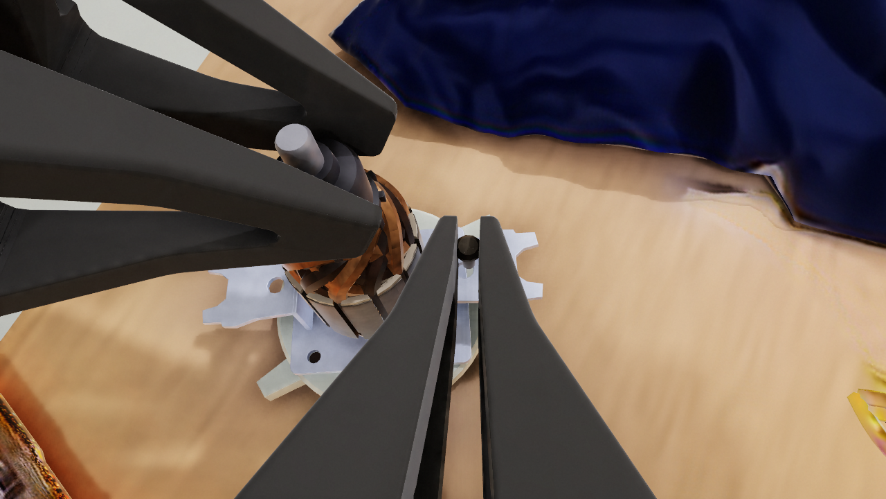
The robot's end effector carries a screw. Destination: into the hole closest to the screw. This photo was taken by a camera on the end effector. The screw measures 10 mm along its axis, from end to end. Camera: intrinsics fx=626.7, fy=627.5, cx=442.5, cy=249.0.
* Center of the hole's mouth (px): (464, 269)
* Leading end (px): (468, 263)
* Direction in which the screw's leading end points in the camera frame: [0.06, 0.38, 0.92]
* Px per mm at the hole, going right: 4.3
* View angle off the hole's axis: 24 degrees
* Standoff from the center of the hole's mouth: 13 mm
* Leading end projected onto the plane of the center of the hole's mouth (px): (473, 286)
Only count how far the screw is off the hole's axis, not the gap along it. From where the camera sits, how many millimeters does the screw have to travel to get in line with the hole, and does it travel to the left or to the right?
1 mm, to the left
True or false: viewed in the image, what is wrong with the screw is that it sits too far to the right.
True
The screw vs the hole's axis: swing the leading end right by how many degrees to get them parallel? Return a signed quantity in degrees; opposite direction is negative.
3
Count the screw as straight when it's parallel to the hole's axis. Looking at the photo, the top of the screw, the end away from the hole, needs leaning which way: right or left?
left
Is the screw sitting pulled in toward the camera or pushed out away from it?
Pulled in toward the camera, 5 mm.
